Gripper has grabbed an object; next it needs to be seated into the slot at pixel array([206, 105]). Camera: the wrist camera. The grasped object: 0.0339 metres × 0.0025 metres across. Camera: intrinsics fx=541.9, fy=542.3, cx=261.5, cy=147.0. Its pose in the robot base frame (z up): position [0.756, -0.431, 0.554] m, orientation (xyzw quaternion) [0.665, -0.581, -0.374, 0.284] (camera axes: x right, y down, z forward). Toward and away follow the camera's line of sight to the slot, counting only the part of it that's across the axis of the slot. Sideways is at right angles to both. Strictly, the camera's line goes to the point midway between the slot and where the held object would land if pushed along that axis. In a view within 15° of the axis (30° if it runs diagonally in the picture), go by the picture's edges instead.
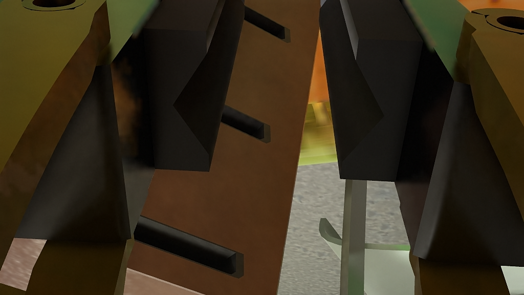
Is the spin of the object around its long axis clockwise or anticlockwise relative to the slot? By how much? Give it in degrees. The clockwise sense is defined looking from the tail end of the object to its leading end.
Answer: 5.3 deg anticlockwise
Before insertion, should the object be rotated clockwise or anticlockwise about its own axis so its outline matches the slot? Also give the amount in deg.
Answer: 5.3 deg clockwise
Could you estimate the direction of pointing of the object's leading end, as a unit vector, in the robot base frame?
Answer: [-0.99, -0.05, 0.10]
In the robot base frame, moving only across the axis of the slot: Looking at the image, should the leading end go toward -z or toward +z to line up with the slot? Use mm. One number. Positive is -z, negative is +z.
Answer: -16.6
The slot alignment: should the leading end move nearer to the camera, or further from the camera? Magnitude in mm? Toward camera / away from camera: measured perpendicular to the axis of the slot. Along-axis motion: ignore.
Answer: 17.5 mm nearer
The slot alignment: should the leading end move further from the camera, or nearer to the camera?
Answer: Nearer
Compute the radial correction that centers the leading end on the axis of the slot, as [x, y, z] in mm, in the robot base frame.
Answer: [2.4, 4.9, 16.6]
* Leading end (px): (282, 10)
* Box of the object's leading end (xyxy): [226, 5, 339, 16]
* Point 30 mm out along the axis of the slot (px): (257, 40)
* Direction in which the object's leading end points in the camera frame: [-0.01, 0.64, 0.76]
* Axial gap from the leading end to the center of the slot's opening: 27.2 mm
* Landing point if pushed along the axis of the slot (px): (235, 69)
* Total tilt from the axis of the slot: 29.1 deg
